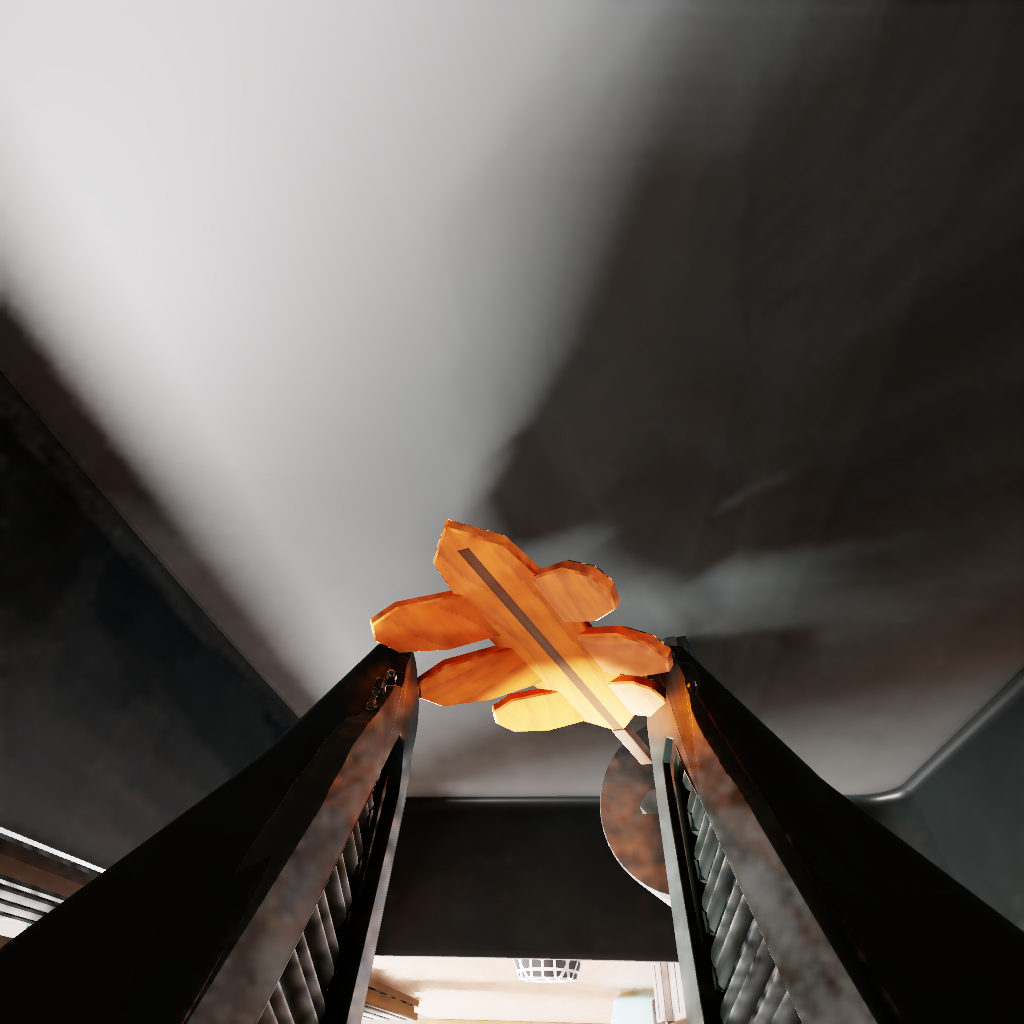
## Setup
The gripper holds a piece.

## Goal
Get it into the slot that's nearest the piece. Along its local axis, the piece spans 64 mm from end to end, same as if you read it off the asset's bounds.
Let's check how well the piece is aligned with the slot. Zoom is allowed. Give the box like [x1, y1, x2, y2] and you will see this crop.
[490, 610, 760, 880]
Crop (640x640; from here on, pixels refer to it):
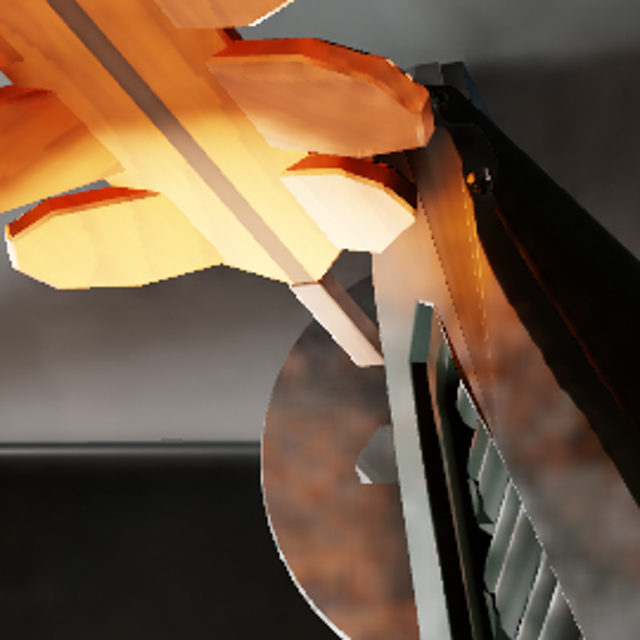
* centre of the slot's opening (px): (455, 450)
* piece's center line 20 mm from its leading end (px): (263, 226)
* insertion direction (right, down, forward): [0.42, 0.60, 0.68]
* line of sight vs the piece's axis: 30°
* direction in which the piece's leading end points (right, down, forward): [0.48, 0.64, 0.60]
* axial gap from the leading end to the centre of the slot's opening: 5 mm
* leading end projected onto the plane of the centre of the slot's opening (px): (391, 376)
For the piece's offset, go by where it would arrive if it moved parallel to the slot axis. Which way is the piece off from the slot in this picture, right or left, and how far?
Left, 4 mm
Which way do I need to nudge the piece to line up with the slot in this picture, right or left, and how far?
Right, 4 mm
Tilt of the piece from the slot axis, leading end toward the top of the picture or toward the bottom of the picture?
down
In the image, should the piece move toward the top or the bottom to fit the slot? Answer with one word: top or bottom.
bottom
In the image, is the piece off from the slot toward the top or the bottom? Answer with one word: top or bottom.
top
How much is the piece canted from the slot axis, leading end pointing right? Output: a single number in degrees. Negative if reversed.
4
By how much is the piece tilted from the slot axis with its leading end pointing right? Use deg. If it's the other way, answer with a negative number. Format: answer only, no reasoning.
4
